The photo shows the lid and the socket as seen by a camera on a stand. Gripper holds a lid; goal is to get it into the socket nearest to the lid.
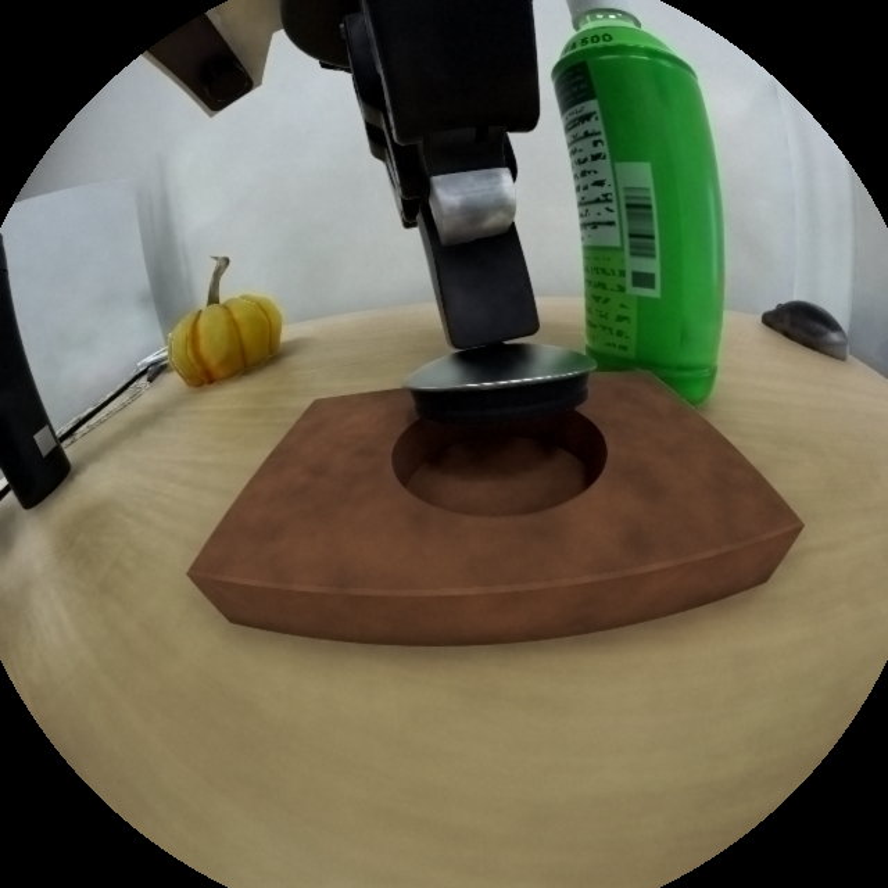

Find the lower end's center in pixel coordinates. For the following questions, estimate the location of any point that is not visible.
(501, 399)
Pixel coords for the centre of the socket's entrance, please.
(498, 440)
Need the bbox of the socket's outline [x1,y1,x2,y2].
[391, 396, 607, 516]
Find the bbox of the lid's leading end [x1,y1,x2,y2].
[415, 383, 589, 424]
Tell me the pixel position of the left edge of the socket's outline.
(394, 445)
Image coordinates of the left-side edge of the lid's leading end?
(417, 408)
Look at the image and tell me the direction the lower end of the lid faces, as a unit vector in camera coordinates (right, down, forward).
[0.14, 0.94, 0.31]
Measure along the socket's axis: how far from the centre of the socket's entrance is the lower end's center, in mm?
5 mm
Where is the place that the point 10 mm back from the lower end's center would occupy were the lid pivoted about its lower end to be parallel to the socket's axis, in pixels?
(499, 363)
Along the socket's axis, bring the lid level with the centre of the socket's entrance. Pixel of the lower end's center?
(502, 417)
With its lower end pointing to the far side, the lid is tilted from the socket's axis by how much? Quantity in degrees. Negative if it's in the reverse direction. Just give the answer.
-13
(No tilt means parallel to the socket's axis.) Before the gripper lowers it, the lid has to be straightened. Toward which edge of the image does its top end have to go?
Right
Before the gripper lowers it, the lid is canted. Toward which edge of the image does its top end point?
Left
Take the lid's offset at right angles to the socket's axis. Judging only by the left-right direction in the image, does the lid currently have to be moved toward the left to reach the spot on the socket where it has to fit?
Yes
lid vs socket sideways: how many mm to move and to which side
1 mm, left
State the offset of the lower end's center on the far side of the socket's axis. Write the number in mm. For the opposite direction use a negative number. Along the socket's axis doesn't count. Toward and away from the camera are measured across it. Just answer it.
+12
